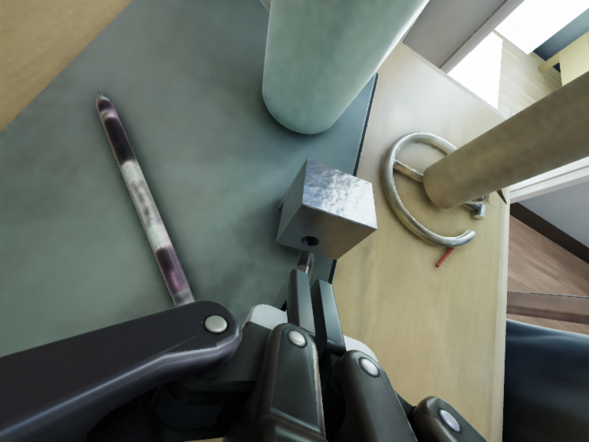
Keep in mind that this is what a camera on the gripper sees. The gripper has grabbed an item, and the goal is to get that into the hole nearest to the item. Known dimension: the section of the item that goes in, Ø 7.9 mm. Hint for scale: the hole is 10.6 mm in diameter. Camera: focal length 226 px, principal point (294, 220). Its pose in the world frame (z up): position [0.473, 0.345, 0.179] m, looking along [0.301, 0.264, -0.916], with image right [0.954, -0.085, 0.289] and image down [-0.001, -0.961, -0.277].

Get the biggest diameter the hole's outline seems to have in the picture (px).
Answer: 19 px
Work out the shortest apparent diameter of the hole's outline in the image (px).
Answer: 10 px
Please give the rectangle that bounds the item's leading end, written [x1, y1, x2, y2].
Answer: [299, 249, 314, 259]
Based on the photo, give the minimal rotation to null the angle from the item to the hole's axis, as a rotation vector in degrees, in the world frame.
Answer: [10, 0, 9]
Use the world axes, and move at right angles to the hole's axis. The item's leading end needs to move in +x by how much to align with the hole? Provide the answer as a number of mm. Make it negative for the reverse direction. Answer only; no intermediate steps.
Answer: 1
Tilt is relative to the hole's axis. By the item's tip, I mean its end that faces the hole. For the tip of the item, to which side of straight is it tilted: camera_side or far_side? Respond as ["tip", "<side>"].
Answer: ["tip", "far_side"]
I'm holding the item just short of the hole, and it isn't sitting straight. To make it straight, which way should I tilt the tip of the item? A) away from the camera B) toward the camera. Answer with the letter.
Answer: B
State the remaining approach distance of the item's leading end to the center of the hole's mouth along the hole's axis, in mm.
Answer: 9 mm
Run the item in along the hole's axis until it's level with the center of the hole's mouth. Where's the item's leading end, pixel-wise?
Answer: (308, 239)
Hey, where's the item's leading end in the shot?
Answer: (307, 254)
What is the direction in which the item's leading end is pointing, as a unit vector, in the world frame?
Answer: [0.42, 0.79, -0.44]
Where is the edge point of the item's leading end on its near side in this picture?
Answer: (307, 249)
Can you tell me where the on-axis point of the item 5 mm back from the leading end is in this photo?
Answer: (305, 261)
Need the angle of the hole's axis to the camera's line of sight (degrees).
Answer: 58.8°
